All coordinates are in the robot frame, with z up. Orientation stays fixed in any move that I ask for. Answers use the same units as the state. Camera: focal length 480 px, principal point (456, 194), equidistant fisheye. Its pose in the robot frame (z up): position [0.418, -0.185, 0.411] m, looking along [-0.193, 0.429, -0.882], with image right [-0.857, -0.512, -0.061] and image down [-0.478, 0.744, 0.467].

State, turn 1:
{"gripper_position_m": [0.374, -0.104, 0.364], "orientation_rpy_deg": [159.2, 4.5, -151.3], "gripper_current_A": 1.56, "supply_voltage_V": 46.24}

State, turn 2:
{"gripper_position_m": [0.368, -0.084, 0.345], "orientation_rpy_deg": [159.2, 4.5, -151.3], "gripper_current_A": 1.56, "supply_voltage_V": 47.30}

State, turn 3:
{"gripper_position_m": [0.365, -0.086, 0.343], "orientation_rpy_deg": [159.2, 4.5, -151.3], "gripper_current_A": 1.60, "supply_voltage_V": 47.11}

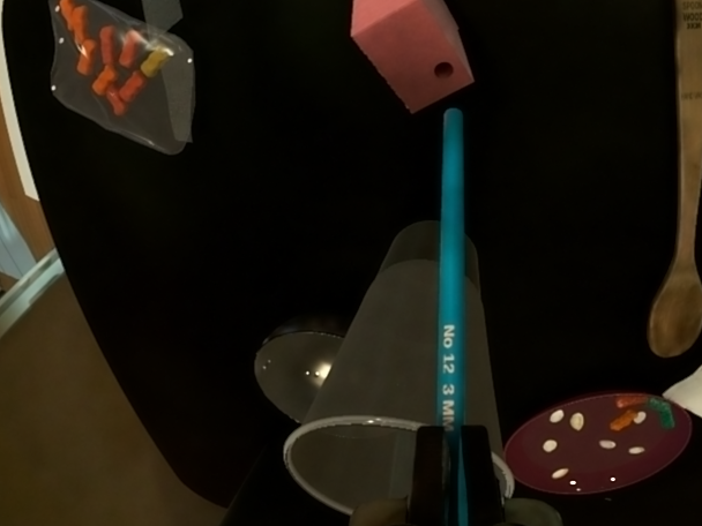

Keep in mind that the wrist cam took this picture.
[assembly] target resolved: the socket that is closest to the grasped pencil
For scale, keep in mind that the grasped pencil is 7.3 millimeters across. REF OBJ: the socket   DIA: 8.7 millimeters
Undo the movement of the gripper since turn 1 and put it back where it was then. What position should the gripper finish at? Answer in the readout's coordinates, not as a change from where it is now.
[0.374, -0.104, 0.364]
